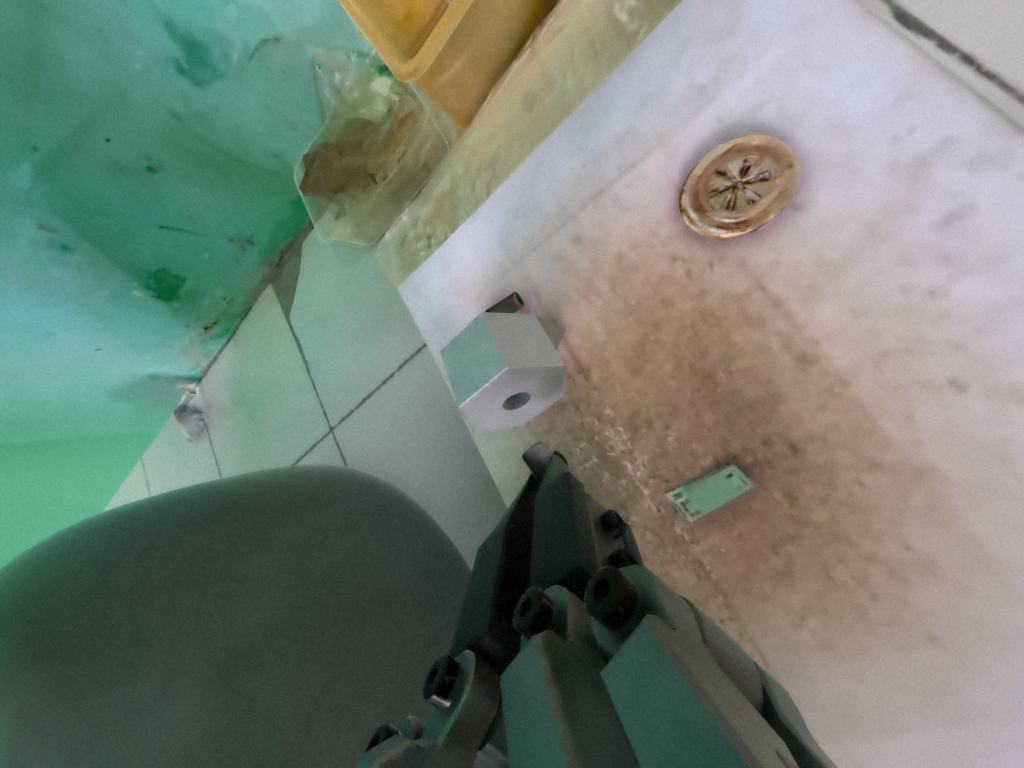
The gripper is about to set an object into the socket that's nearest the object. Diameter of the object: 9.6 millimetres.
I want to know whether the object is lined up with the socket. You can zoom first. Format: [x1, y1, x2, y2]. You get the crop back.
[470, 360, 580, 470]
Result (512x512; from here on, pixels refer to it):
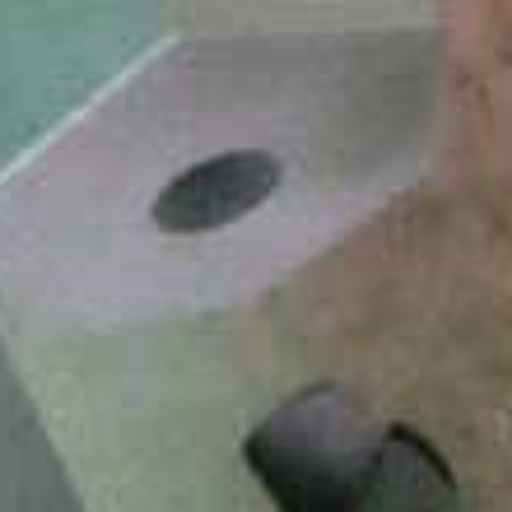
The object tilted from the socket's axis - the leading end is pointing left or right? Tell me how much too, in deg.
left, 11°
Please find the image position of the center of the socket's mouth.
(217, 193)
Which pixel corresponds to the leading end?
(293, 416)
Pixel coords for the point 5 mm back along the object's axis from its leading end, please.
(333, 472)
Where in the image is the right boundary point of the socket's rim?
(281, 164)
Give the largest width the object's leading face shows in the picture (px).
130 px
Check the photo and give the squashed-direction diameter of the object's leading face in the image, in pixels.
35 px
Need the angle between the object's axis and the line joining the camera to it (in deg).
75°
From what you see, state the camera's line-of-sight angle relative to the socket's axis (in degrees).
62°
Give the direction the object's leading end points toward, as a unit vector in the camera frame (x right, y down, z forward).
[-0.54, -0.71, 0.45]
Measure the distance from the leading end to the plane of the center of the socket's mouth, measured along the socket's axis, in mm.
20.7 mm
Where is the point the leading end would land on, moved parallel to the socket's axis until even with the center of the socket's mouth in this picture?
(192, 189)
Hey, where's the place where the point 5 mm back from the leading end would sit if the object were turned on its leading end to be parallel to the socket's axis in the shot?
(320, 478)
